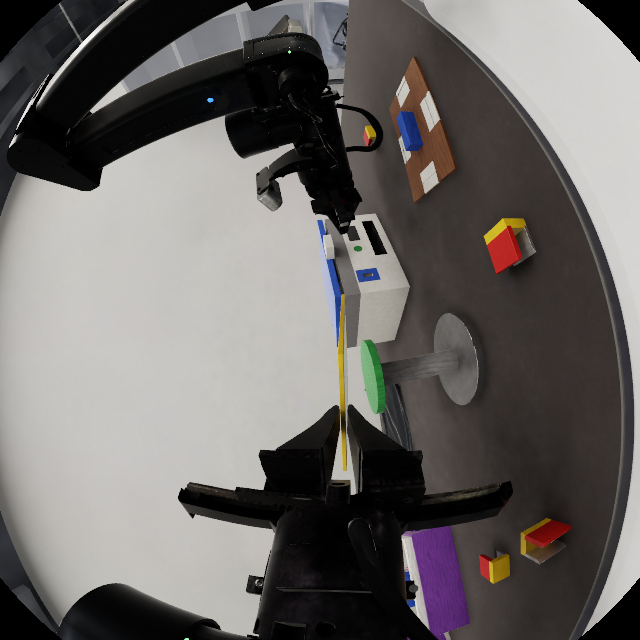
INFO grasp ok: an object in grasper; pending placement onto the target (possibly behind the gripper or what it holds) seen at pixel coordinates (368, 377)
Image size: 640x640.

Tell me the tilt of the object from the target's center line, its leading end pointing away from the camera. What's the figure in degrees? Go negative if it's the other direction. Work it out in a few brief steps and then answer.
If it were straight, the object would be seen about 85° from end-on
It's seen about 91° from end-on
Its tail end leans 91 - 85 = 6° farther from the camera, so its leading end points closer to the camera
=> -6

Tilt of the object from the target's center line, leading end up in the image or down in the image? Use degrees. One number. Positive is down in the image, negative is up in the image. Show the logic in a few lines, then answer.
Leading end at (346, 371)
10 mm back along its center line: (335, 371)
If it were straight, that would be at (335, 373)
The difference has a component of 1.6 px up in the image
At about 1.12 px/mm, that's 1.6 / 1.12 = 1.4 mm
Its tail end leans asin(1.4 / 10) = 8° that way, so its leading end points down in the image
=> 8

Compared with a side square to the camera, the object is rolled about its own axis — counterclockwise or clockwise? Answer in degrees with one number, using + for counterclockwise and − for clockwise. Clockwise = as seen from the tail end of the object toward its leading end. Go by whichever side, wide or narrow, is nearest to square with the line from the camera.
-30

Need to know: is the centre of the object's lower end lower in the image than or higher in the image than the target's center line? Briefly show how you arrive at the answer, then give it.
Leading end at (346, 371), target at (368, 377)
Gap along the axis ≈ 21.5 mm
Pushed straight on, it lands at (369, 367)
Its miss has a component of 9.6 px up in the image
Scale that way ≈ 1.07 px/mm
Offset = 9.6 / 1.07 = 9.0 mm
=> higher
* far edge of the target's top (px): (363, 377)
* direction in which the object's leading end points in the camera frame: [0.99, -0.04, -0.11]
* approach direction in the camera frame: [0.99, -0.16, 0.02]
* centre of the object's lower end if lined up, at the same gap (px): (346, 381)
